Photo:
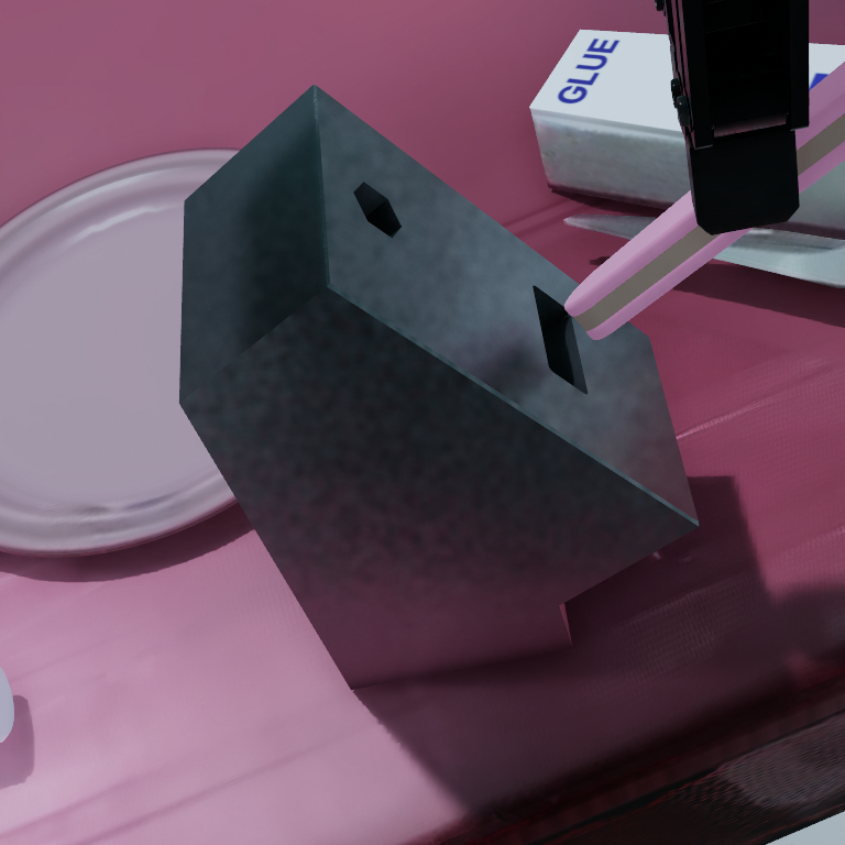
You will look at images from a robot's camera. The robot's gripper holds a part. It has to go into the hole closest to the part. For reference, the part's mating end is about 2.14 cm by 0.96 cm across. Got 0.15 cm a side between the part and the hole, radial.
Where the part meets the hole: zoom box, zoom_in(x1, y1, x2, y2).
zoom_in(385, 30, 845, 490)
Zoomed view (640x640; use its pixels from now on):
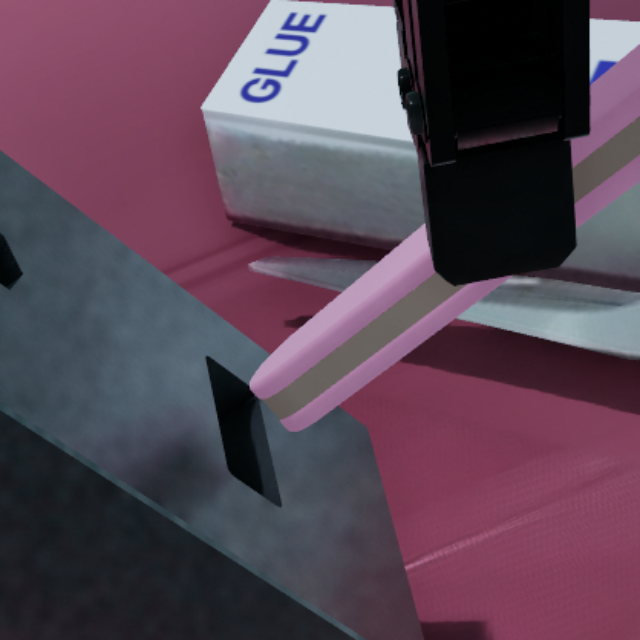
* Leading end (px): (269, 404)
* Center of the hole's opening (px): (243, 430)
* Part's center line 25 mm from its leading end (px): (399, 301)
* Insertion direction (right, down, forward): [-0.72, 0.49, 0.49]
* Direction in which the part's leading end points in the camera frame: [-0.67, 0.54, 0.51]
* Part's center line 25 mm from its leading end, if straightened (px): (407, 310)
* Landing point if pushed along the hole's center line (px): (238, 425)
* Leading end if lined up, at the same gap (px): (274, 409)

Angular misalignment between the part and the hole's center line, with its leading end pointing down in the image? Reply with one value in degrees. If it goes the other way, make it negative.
3.6

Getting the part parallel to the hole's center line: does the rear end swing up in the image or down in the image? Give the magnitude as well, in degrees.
3.6° down

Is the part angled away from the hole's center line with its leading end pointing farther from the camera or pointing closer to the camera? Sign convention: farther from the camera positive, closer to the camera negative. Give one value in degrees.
1.1

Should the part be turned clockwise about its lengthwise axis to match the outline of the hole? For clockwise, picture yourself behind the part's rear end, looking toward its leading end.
No

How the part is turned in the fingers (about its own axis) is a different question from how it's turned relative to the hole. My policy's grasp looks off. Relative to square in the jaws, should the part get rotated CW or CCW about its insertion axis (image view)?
CCW

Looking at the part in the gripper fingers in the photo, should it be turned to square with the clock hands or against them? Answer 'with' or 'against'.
against

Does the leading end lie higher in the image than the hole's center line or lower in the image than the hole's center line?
Higher

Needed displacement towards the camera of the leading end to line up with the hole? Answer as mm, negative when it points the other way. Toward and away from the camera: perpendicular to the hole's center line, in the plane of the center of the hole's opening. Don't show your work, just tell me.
0
